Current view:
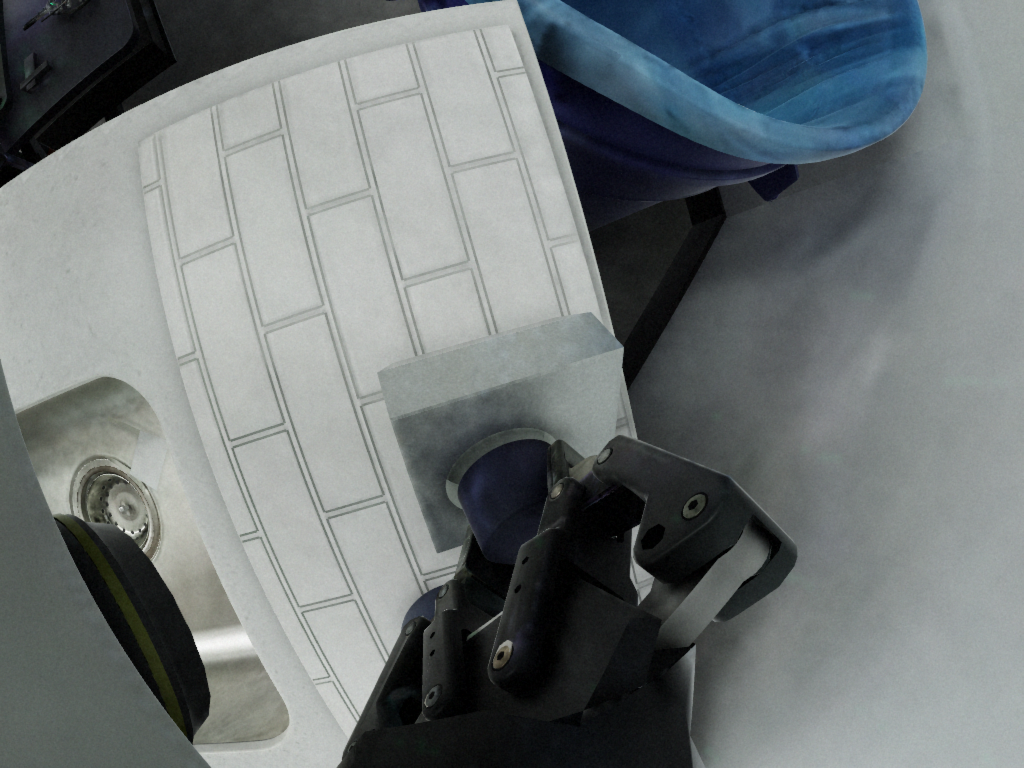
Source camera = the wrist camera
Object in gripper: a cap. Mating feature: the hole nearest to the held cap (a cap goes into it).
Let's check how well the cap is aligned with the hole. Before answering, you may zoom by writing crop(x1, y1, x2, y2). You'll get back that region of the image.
crop(400, 380, 610, 590)
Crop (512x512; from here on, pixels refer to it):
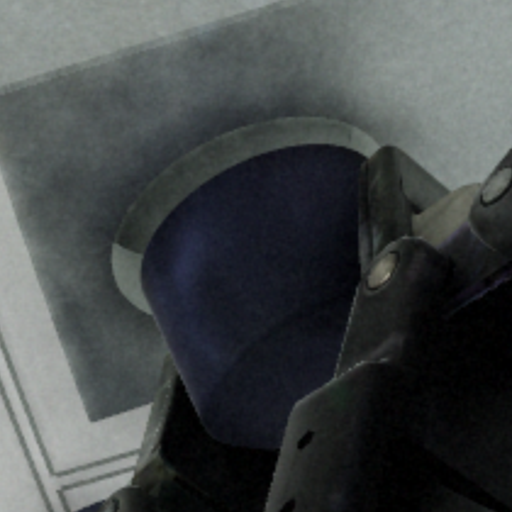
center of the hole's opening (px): [255, 228]
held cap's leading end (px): [263, 236]
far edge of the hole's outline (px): [291, 300]
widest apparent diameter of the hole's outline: 297 px
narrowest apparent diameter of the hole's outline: 179 px
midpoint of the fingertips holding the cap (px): [319, 281]
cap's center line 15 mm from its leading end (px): [302, 307]
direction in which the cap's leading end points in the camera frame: [-0.40, -0.62, 0.67]
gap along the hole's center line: 1 mm
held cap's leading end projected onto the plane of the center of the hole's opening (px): [260, 230]
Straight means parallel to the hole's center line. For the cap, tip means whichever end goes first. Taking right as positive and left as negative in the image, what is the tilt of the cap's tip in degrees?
-2°
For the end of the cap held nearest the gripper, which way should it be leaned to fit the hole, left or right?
left
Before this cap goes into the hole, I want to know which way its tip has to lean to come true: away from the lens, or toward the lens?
Away from the lens
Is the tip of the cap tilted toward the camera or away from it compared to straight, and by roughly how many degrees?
Toward the camera, 3°
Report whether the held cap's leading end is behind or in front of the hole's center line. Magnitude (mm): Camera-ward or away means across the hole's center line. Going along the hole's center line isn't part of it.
1 mm behind
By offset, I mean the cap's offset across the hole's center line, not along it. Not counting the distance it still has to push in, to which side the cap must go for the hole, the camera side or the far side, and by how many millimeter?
To the camera side, 1 mm.
